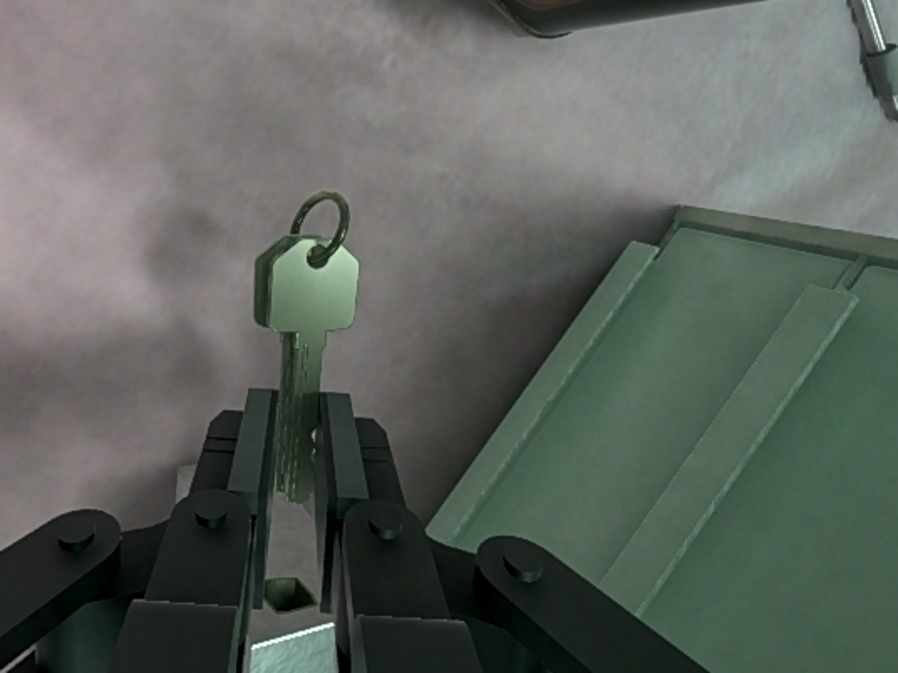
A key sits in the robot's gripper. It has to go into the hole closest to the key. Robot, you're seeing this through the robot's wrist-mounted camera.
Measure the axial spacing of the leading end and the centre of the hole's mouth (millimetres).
20.0 mm

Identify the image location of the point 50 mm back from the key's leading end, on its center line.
(305, 282)

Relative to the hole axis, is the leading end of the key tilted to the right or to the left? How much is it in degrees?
right, 1°

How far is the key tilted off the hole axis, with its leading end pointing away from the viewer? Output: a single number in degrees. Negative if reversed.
0

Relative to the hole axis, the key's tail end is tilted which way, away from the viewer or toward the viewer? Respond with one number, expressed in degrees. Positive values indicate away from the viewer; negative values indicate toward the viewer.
0

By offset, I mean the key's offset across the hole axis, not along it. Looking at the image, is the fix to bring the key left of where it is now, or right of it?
The fix is to bring it right.

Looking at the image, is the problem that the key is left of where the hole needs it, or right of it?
It's left of it.

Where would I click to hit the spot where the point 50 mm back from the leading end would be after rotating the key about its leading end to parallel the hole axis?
(310, 282)

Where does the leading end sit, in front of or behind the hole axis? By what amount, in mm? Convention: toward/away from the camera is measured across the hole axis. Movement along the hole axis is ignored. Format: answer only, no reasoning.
behind, 4.6 mm

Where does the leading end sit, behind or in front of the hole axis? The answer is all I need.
behind

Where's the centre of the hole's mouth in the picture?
(285, 593)

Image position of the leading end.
(291, 497)

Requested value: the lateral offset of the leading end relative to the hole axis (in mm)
4.7 mm
